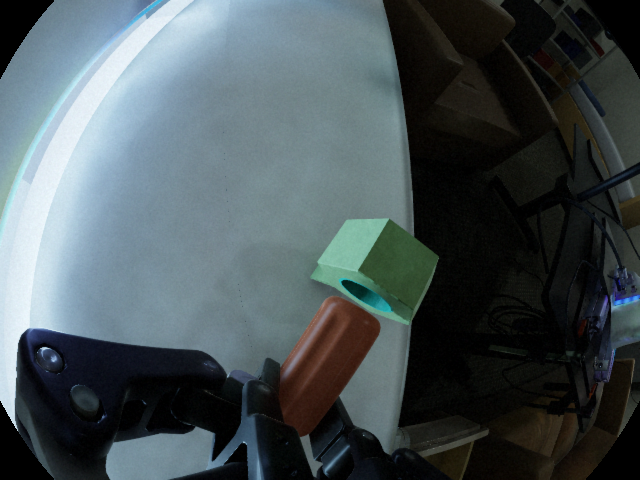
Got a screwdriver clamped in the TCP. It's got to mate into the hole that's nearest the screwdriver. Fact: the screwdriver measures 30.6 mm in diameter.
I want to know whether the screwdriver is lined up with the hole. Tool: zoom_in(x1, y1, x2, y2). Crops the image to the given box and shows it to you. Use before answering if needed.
zoom_in(220, 220, 450, 450)
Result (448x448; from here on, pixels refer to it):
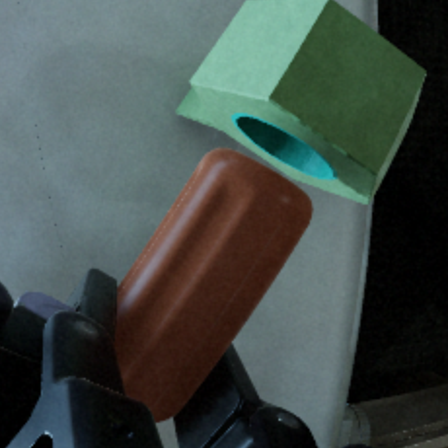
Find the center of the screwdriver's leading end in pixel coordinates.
(267, 172)
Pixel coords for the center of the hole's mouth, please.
(283, 148)
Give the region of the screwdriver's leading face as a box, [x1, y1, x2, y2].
[219, 142, 315, 199]
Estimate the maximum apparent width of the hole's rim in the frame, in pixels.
111 px
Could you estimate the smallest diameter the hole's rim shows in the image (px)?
27 px
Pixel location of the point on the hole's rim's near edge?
(291, 135)
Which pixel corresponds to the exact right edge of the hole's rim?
(330, 176)
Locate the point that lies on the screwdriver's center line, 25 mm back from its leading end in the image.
(211, 259)
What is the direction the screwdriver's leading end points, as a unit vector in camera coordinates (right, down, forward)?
[0.54, -0.80, 0.25]
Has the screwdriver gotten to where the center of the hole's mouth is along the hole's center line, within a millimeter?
no
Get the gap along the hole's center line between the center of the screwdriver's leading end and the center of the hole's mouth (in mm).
12 mm
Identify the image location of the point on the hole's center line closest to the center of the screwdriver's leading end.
(261, 182)
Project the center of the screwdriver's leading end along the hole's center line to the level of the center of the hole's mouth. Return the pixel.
(291, 132)
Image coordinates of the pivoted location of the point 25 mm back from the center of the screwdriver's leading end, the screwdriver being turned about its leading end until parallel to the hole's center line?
(210, 259)
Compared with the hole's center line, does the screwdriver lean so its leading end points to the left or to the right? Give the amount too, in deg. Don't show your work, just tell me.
left, 1°
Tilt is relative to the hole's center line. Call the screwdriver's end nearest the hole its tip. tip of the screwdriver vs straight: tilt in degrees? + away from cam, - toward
-4°
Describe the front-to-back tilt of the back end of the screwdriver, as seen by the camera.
Leaning away from the camera
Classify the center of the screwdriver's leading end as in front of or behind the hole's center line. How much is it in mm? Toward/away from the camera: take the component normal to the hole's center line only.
Can't tell exactly from this view: probably between 21 mm in front and 10 mm in front. A closer look or another angle would help.
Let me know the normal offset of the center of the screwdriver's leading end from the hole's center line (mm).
18 mm
